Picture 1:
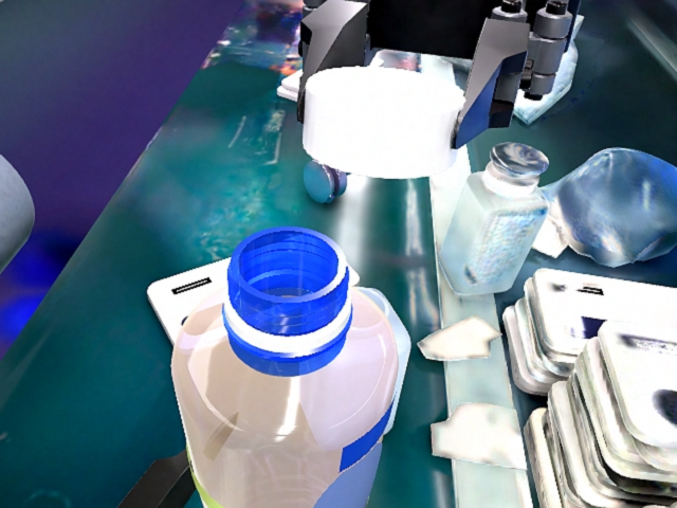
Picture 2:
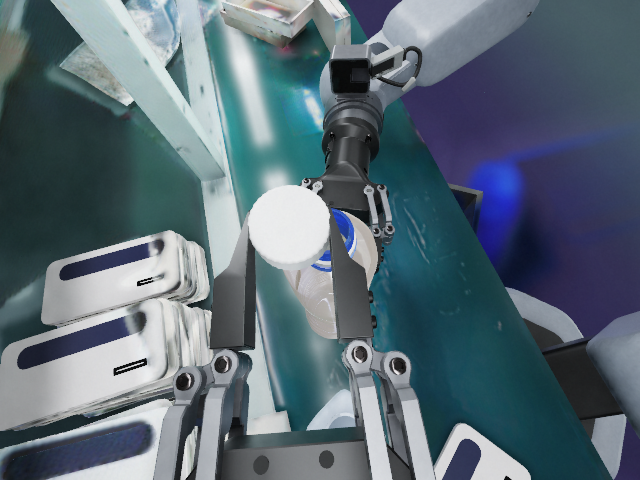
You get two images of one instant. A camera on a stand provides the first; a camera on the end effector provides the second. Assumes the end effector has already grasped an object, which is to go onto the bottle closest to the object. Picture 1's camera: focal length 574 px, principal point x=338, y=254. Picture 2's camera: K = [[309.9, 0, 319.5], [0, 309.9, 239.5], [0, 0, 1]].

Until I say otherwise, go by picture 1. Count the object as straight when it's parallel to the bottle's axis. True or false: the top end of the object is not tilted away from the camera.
False
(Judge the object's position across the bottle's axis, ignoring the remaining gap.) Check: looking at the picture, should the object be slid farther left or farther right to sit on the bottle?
Farther left
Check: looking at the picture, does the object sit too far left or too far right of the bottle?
Too far right
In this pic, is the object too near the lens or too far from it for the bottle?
Too far
